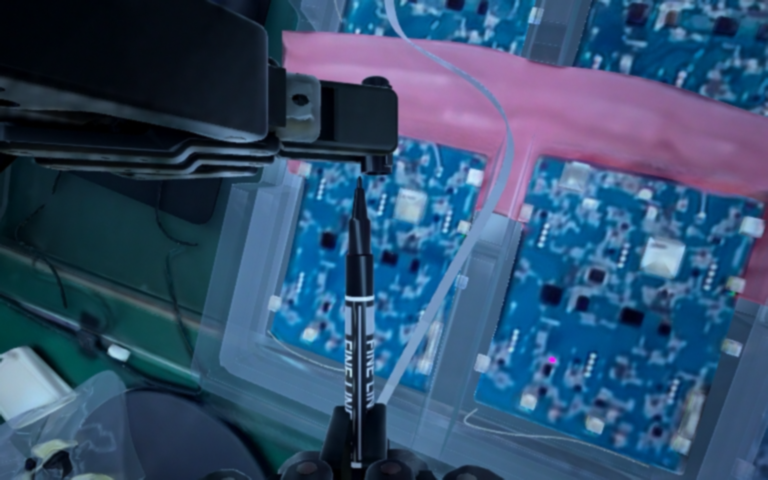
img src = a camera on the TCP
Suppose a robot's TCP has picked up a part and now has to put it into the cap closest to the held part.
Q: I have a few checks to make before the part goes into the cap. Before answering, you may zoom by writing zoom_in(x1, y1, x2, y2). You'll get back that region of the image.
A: zoom_in(300, 150, 420, 270)
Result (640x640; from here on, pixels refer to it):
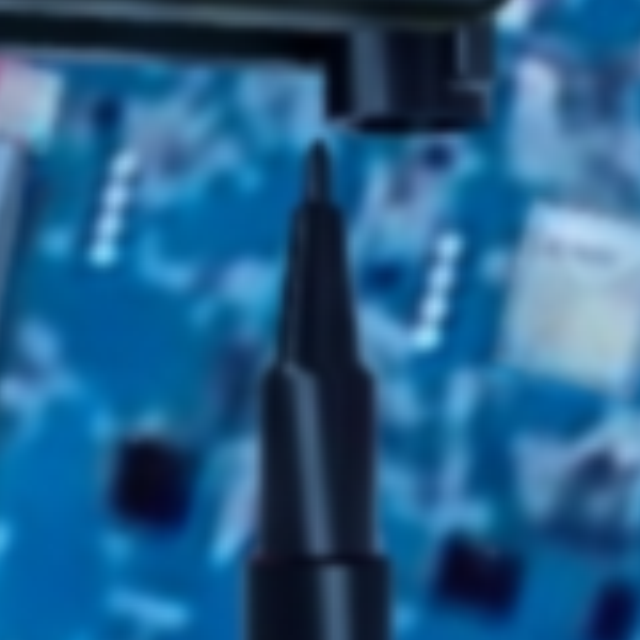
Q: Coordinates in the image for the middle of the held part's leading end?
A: [318, 138]
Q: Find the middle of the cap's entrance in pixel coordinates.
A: [406, 123]
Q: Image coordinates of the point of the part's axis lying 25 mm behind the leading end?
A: [317, 536]
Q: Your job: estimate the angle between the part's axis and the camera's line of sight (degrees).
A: 84°
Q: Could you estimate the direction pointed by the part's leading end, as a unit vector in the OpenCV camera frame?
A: [0.00, -1.00, -0.04]
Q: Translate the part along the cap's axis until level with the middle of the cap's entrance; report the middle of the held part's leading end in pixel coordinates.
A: [318, 111]
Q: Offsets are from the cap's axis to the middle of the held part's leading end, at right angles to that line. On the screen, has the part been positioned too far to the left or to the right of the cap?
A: It has been positioned too far to the left.
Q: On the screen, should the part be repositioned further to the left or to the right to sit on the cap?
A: It should be repositioned further to the right.
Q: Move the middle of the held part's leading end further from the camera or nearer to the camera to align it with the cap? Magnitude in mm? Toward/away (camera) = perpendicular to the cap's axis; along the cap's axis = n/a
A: Hard to tell from this view: probably between 2 mm further and 12 mm further. A closer look or another angle would help.
